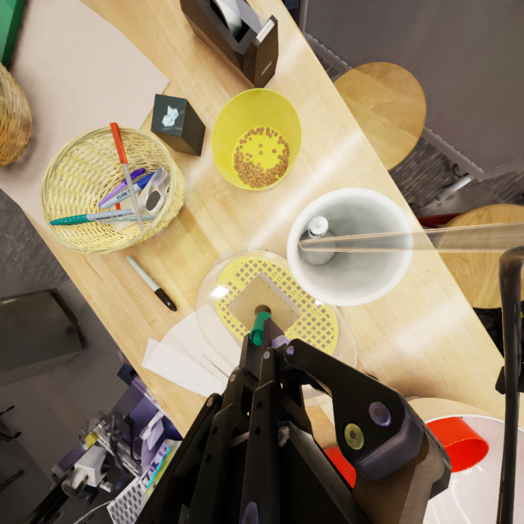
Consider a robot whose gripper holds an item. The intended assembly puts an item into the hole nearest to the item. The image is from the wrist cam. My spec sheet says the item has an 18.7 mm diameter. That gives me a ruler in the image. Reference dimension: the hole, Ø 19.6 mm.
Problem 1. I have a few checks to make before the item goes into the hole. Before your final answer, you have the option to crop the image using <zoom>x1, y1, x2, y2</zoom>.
<zoom>220, 270, 320, 370</zoom>
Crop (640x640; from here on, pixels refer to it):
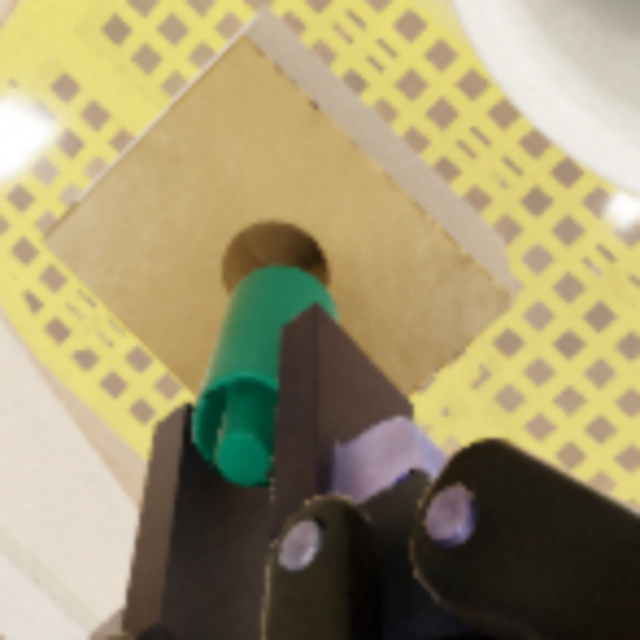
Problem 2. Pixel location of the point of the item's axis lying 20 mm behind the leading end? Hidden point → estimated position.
(263, 389)
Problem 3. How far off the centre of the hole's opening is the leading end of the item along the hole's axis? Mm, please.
15.6 mm
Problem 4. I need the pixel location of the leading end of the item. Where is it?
(282, 319)
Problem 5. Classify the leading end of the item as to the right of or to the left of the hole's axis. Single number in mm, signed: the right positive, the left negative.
3.4
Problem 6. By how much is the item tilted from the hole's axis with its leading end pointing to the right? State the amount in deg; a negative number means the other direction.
0.1
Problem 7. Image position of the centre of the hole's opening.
(275, 273)
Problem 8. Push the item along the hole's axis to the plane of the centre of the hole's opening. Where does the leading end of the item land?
(293, 277)
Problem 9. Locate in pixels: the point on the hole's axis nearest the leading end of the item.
(261, 315)
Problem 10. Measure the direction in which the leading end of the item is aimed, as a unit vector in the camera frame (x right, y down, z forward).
[0.15, -0.13, 0.98]
